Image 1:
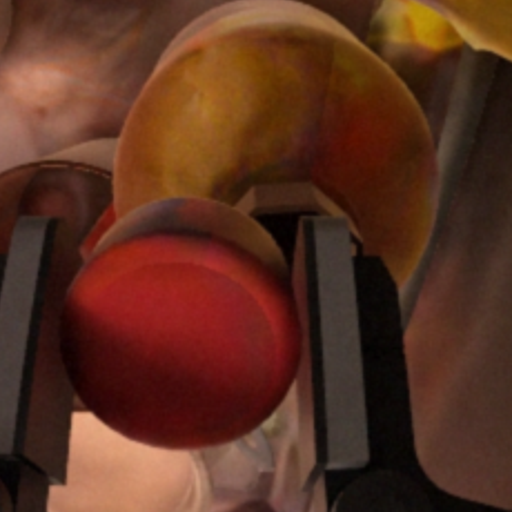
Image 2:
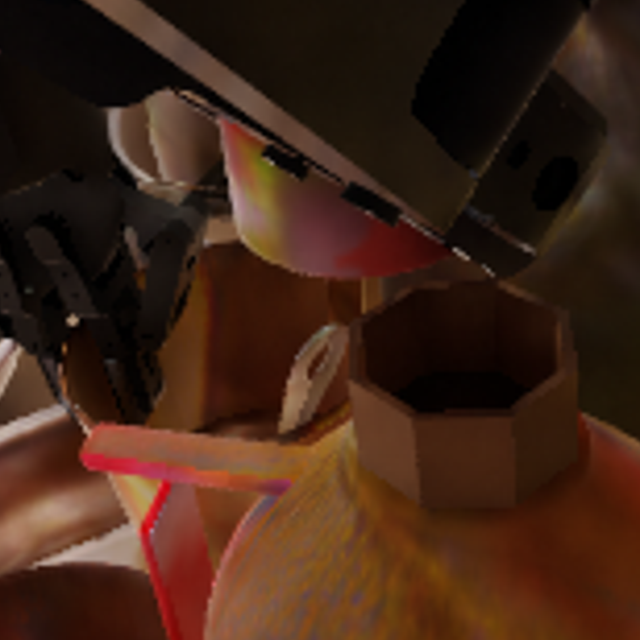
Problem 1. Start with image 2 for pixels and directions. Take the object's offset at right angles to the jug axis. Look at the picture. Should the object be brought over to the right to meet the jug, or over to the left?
right
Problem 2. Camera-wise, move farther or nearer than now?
Nearer
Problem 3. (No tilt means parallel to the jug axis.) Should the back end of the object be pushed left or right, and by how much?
Left, 2°
